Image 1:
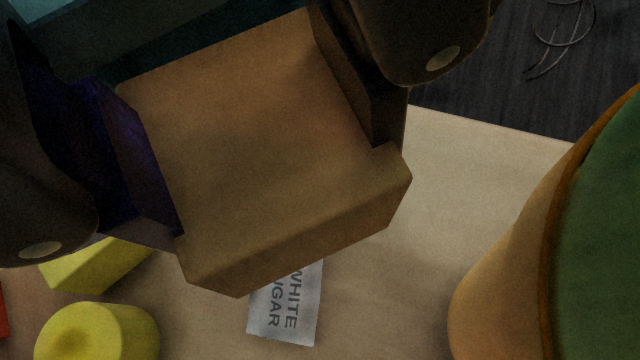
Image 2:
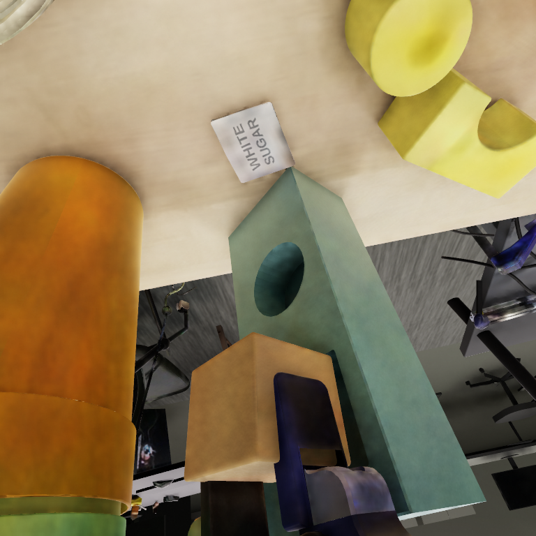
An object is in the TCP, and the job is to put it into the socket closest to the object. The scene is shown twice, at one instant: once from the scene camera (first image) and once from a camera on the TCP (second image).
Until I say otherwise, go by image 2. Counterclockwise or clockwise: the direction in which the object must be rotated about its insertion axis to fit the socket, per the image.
counterclockwise
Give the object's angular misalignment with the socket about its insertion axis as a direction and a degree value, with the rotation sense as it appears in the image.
clockwise 5 deg
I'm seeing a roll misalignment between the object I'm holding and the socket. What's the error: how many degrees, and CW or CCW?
5° CW
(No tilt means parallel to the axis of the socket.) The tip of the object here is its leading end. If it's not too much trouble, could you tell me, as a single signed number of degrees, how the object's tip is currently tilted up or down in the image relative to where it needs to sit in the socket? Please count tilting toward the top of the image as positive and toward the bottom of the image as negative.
-3°
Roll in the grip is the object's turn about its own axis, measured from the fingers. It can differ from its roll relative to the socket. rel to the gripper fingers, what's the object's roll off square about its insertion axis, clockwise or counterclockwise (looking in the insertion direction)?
clockwise
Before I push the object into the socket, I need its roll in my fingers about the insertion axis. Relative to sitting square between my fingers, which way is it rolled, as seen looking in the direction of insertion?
Clockwise
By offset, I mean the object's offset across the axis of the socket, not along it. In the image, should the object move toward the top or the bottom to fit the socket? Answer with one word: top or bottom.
bottom
